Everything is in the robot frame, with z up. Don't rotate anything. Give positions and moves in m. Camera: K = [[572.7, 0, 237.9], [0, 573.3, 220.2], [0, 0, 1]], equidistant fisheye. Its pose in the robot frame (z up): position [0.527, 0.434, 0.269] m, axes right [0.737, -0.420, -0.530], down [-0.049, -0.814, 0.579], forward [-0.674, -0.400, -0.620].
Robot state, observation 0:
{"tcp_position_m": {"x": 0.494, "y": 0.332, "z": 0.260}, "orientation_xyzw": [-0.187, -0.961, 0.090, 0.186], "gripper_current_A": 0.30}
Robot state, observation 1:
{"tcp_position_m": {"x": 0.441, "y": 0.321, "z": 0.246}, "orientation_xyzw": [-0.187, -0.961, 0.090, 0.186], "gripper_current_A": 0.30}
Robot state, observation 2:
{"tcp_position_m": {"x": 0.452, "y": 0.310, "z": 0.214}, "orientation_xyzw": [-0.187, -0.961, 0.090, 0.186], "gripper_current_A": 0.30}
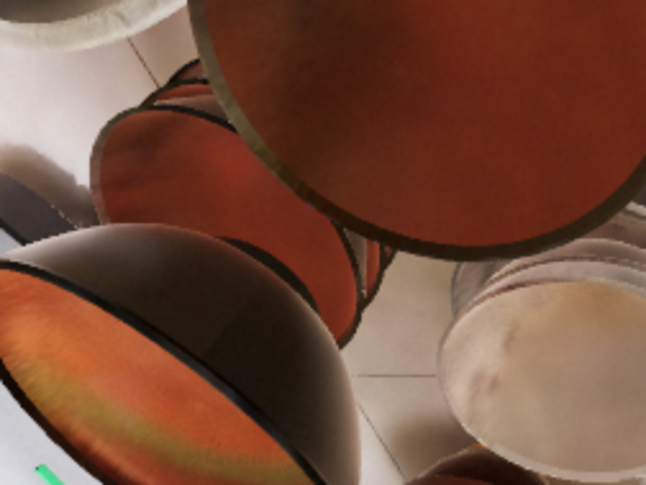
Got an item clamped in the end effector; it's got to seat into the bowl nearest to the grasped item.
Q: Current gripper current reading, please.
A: 0.30 A
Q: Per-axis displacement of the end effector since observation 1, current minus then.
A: {"x": 0.011, "y": -0.011, "z": -0.032}
